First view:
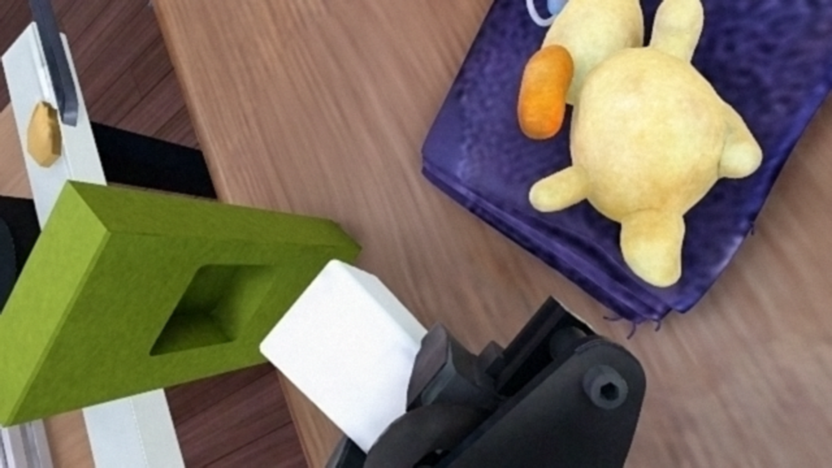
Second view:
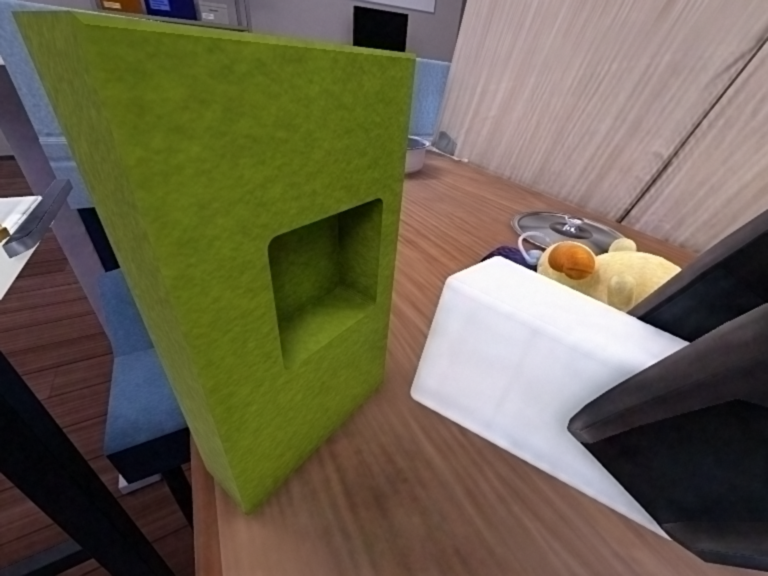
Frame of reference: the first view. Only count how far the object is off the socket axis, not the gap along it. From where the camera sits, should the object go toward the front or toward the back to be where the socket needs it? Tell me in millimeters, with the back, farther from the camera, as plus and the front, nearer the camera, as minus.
+1.8 mm
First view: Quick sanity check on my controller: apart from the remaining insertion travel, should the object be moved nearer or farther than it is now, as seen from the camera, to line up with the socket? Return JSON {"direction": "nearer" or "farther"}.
{"direction": "farther"}
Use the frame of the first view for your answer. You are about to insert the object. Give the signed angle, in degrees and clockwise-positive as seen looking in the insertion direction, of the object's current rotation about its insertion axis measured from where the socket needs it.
+13.2°
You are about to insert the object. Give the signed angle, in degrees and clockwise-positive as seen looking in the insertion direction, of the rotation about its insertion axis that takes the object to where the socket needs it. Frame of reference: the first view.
-13.2°
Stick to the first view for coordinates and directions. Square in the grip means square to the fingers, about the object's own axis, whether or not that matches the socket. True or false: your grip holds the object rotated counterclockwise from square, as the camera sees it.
False
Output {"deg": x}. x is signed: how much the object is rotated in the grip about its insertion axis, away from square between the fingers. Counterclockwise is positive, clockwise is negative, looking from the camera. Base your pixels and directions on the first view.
{"deg": -6.8}
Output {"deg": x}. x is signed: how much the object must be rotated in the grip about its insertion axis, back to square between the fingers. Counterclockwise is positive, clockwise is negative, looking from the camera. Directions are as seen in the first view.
{"deg": 6.8}
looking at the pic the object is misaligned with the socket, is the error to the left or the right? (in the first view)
to the right
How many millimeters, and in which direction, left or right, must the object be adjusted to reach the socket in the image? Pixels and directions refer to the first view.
22.3 mm, left
